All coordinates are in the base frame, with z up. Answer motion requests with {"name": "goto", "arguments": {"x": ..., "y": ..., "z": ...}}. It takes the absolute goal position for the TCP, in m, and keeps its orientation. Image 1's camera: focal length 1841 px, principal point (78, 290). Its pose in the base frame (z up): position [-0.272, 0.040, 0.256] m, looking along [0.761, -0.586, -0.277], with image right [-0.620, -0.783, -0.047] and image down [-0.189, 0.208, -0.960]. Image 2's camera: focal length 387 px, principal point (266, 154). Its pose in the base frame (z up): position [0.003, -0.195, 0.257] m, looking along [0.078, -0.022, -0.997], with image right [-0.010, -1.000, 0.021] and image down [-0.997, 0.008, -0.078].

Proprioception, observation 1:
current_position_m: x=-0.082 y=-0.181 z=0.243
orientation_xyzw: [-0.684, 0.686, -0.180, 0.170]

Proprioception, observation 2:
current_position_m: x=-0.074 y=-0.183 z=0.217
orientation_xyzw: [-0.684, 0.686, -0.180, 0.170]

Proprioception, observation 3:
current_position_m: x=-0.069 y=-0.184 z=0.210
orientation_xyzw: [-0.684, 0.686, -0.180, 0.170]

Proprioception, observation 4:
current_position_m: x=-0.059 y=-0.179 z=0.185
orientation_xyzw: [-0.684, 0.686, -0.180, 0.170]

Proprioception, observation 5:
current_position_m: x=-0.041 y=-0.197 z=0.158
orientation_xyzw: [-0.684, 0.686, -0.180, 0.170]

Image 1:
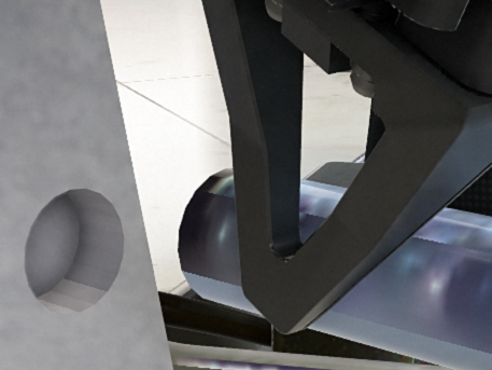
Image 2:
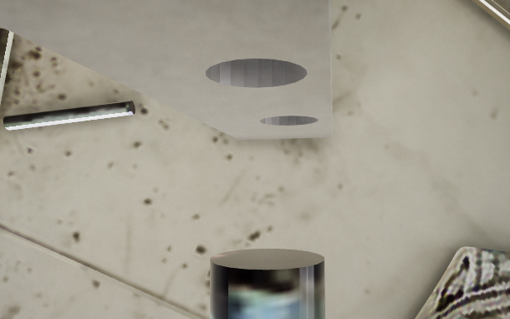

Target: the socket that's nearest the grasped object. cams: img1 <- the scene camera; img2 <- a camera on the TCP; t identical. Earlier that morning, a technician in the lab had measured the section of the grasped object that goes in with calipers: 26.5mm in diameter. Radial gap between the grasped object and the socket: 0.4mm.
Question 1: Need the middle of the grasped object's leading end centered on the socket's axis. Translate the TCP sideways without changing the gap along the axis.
{"name": "goto", "arguments": {"x": -0.041, "y": -0.195, "z": 0.147}}
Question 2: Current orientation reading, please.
[-0.684, 0.686, -0.180, 0.170]
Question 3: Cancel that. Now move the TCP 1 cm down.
{"name": "goto", "arguments": {"x": -0.041, "y": -0.197, "z": 0.148}}
